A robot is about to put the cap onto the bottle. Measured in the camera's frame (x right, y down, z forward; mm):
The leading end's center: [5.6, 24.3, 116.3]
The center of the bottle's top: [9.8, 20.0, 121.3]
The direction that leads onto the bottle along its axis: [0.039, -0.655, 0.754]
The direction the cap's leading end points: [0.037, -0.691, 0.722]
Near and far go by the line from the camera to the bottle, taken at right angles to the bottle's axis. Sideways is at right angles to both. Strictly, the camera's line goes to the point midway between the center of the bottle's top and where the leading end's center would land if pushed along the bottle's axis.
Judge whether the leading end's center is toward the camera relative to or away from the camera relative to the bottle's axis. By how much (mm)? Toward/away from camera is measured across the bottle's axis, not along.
0.3 mm toward
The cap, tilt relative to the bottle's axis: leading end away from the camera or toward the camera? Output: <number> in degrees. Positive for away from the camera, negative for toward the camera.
-3
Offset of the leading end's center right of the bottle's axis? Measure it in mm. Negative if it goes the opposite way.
-3.9
